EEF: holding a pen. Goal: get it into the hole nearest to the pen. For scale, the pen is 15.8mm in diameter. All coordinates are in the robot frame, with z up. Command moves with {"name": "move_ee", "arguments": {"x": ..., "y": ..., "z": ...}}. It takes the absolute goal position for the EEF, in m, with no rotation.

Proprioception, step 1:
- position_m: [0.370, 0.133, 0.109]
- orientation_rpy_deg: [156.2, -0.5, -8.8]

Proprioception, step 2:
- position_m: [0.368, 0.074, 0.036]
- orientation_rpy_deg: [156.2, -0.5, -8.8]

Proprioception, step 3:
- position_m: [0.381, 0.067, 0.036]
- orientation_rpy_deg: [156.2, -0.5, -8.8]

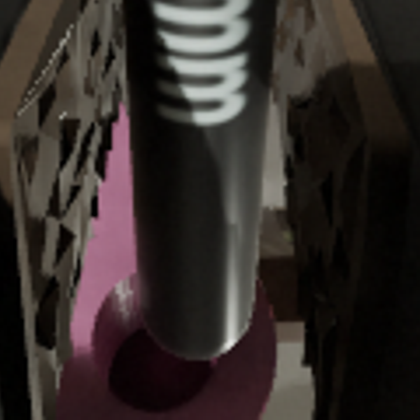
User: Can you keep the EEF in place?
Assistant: {"name": "move_ee", "arguments": {"x": 0.381, "y": 0.067, "z": 0.036}}
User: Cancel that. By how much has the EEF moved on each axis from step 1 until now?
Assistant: [0.011, -0.066, -0.073]
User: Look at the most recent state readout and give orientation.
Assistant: [156.2, -0.5, -8.8]
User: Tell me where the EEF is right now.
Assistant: [0.381, 0.067, 0.036]
